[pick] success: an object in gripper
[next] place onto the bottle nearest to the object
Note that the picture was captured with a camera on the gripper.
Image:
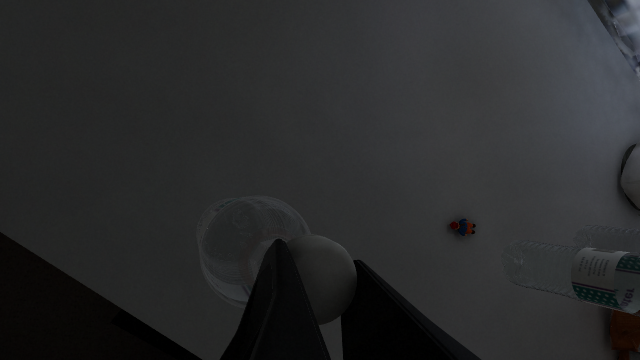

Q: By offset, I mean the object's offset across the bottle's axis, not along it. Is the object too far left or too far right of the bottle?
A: right
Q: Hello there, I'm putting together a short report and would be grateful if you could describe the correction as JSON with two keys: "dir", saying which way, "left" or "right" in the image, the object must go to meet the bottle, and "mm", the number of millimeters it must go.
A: {"dir": "left", "mm": 2}
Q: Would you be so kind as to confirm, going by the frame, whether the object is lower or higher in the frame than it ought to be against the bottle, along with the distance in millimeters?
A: Higher, 3 mm
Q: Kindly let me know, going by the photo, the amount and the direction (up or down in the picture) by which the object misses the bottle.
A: Up, 3 mm
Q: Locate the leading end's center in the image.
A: (308, 274)
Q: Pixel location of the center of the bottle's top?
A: (279, 265)
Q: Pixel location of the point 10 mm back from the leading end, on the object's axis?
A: (318, 281)
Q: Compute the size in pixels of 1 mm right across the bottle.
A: 2.2
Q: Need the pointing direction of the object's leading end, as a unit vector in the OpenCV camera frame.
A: [-0.34, 0.05, 0.94]
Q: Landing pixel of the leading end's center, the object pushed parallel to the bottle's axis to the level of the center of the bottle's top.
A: (283, 259)
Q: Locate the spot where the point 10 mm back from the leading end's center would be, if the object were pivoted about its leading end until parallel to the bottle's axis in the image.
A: (318, 281)
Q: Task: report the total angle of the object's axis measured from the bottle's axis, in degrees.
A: 2°
